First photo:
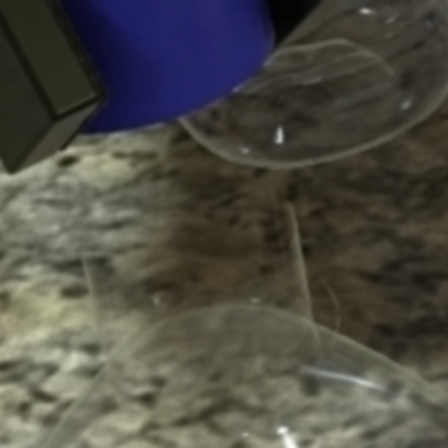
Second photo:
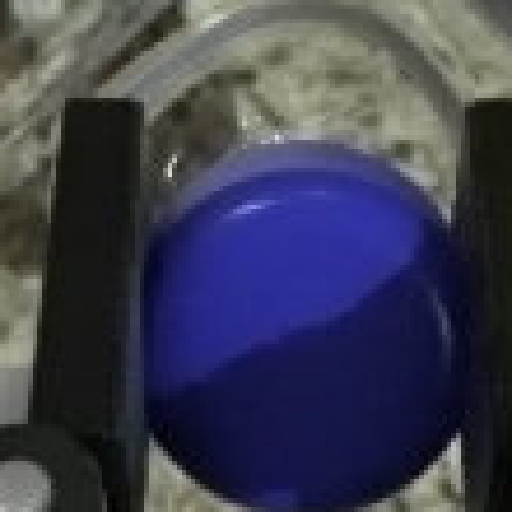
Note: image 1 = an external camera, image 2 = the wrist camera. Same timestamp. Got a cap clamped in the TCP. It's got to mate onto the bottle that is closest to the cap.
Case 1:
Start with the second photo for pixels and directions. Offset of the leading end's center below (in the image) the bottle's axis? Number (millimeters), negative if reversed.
4.1

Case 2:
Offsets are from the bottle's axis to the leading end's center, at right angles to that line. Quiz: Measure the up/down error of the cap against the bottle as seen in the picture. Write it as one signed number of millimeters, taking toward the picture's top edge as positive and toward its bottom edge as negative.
-4.1 mm

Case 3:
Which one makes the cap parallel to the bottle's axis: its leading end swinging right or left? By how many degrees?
left, 1°

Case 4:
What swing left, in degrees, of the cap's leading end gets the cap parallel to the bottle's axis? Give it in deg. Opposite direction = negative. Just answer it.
1

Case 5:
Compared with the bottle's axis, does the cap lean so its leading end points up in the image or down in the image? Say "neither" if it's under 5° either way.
up
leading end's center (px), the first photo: (141, 68)
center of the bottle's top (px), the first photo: (188, 235)
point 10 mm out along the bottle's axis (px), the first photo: (174, 165)
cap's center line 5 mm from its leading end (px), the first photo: (131, 29)
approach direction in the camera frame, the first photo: [0.18, 0.74, 0.64]
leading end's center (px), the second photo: (302, 303)
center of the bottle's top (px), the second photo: (301, 247)
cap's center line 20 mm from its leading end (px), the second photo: (303, 357)
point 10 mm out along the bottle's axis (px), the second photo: (303, 253)
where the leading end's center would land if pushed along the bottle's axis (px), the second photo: (298, 286)
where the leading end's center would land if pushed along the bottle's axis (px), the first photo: (171, 220)

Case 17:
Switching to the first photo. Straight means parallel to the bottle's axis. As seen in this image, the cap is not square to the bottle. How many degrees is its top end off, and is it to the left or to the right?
3 degrees, to the left

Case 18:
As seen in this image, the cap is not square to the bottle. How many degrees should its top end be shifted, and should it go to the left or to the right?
3 degrees, to the right
